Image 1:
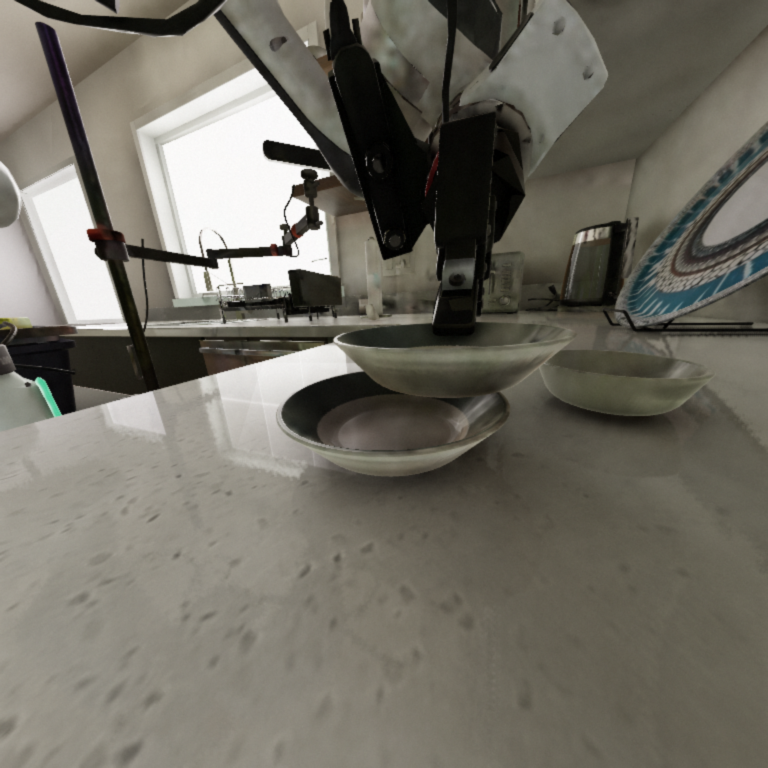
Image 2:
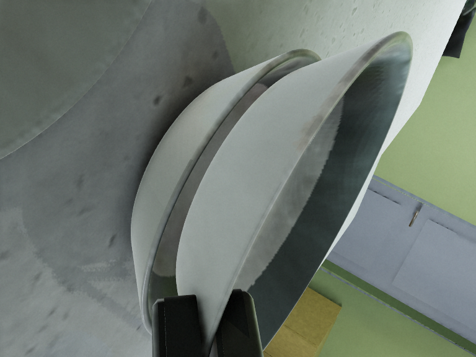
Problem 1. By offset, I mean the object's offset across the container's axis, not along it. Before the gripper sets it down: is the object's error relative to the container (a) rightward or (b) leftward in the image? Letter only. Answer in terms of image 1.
a

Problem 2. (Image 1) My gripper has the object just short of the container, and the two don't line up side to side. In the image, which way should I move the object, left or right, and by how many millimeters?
Left, 21.5 mm

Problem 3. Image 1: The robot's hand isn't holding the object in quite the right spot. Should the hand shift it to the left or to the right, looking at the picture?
It should shift it to the left.

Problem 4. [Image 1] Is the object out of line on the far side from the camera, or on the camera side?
On the far side from the camera, 8.2 mm.
